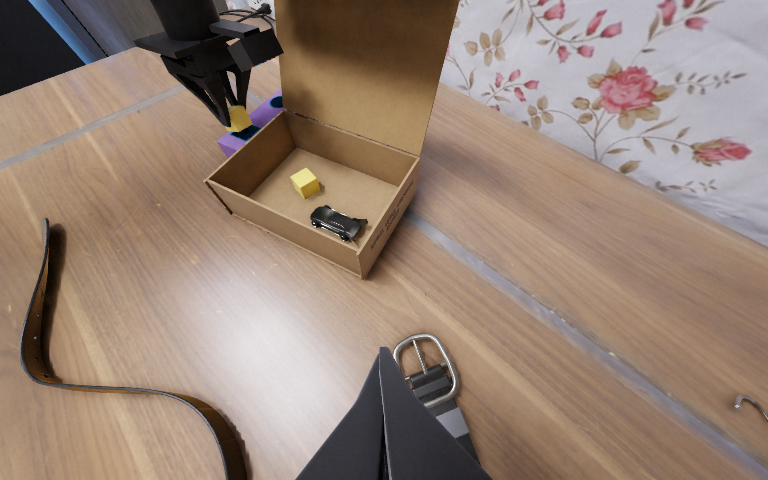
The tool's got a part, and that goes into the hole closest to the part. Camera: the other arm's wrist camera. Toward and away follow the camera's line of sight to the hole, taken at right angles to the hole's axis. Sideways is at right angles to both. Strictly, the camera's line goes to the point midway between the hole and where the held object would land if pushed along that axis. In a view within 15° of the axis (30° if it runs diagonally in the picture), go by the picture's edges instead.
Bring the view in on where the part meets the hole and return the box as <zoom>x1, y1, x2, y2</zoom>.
<zoom>200, 80, 300, 180</zoom>
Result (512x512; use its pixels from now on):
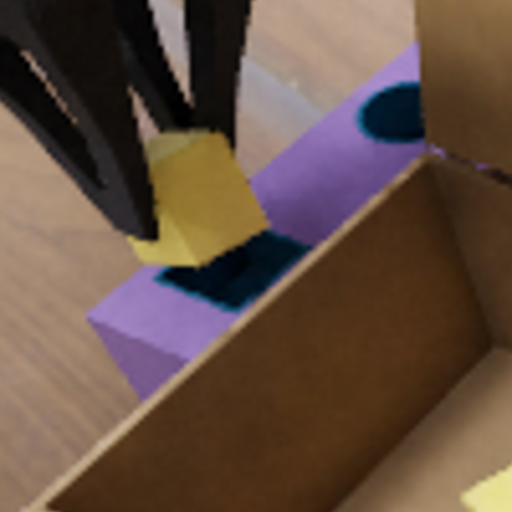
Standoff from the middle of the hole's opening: 8.3 mm
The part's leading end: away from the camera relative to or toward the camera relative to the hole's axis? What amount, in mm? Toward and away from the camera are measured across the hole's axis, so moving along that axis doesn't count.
Can't tell exactly from this view: somewhere between 7.0 mm toward and 3.0 mm away. I'd look again from closer, or from another side.
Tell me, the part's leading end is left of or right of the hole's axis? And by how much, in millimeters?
Left, 3.6 mm
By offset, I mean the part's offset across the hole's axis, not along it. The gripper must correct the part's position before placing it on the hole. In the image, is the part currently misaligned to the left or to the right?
To the left
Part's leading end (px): (207, 246)
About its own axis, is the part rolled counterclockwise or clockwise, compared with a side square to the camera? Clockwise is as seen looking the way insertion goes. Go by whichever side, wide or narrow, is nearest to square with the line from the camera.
Counterclockwise
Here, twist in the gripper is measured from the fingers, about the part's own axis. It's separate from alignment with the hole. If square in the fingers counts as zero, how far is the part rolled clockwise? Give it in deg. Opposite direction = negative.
0
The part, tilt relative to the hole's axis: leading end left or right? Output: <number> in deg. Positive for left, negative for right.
-1
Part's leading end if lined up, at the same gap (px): (218, 237)
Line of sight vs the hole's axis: 56°
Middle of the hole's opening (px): (232, 263)
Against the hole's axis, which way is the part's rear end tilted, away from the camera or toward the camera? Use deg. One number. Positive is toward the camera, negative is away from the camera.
-20
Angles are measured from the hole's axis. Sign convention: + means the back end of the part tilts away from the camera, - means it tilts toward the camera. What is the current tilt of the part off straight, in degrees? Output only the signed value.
+20
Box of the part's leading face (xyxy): [142, 225, 272, 268]
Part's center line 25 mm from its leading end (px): (155, 151)
